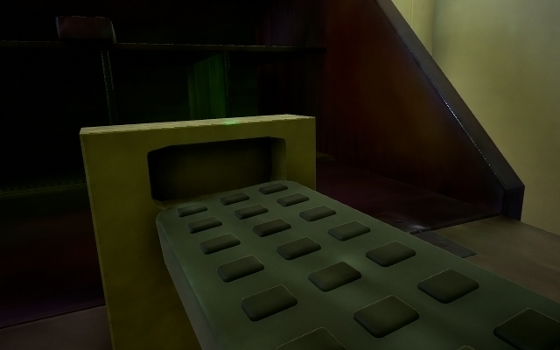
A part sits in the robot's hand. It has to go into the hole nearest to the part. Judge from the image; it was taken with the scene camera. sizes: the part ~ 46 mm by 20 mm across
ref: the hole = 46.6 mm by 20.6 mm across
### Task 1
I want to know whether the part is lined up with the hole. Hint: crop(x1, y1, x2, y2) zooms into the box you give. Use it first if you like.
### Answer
crop(60, 20, 390, 350)
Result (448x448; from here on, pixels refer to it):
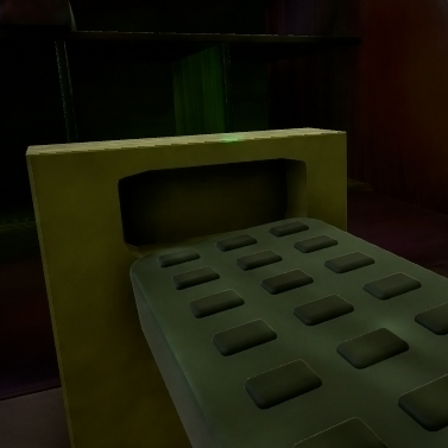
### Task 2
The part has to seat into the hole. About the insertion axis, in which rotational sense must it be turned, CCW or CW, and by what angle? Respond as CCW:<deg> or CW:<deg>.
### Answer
CW:5
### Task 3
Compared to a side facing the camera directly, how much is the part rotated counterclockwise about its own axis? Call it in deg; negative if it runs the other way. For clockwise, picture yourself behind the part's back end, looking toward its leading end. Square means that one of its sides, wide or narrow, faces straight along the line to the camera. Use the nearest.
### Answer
-35
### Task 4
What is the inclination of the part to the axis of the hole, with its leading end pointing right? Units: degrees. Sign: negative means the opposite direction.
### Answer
0
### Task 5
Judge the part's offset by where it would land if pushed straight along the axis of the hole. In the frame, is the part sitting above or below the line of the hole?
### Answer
Below
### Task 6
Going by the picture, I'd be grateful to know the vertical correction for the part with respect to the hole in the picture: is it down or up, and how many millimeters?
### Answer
Up, 14.6 mm
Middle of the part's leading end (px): (227, 266)
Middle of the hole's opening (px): (221, 206)
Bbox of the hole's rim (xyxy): [116, 155, 307, 262]
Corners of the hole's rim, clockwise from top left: (116, 173), (305, 155), (307, 232), (126, 262)
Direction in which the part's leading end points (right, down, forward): [-0.45, -0.21, 0.87]
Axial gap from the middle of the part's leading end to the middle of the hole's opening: 3.2 mm
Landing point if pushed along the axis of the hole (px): (223, 263)
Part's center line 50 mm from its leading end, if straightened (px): (330, 360)
